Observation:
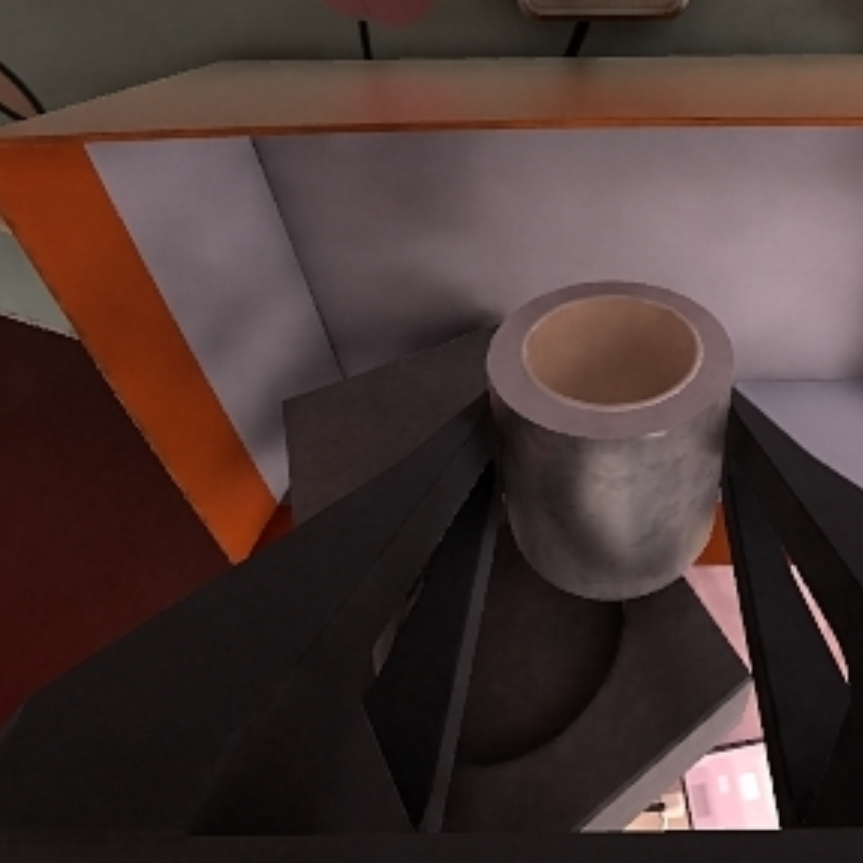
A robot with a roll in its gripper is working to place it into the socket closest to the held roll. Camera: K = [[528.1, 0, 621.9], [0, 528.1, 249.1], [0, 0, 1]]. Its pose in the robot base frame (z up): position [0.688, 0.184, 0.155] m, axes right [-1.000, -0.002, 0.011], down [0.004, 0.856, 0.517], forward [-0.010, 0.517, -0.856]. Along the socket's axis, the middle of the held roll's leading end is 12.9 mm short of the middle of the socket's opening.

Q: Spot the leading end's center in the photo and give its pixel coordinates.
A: [612, 495]

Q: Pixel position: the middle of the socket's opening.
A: [504, 601]

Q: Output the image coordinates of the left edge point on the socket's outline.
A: [374, 629]

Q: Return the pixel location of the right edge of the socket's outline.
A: [624, 575]

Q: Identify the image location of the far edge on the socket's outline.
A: [503, 492]

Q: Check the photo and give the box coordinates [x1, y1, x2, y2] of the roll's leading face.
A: [509, 419, 715, 602]

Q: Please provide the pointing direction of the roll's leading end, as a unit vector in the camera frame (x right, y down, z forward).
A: [0.00, 0.88, 0.47]

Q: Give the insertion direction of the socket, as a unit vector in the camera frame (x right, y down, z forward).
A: [0.00, 0.86, 0.52]

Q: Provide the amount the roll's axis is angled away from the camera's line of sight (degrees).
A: 36.9

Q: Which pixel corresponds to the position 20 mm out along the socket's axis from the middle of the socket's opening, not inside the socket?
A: [492, 548]

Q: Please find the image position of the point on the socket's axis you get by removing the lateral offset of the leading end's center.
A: [497, 568]

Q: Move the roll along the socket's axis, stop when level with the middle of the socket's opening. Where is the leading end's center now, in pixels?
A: [613, 528]

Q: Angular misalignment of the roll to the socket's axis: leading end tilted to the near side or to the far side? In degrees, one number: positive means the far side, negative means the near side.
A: -3.0

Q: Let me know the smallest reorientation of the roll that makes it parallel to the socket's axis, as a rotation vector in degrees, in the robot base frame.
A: [-3, 0, 0]

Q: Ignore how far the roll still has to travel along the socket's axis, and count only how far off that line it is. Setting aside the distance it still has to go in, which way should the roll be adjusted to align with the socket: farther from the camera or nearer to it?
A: Nearer

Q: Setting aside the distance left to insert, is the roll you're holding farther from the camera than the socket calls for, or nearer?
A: Farther

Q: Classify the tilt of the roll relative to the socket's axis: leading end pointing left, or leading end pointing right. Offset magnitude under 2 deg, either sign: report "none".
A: none

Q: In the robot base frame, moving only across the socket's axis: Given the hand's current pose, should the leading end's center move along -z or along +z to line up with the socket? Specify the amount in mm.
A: 15.6 mm +z

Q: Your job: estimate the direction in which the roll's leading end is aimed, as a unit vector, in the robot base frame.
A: [0.00, 1.00, 0.05]

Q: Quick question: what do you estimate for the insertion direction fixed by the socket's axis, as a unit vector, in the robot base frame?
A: [0.00, 1.00, 0.00]
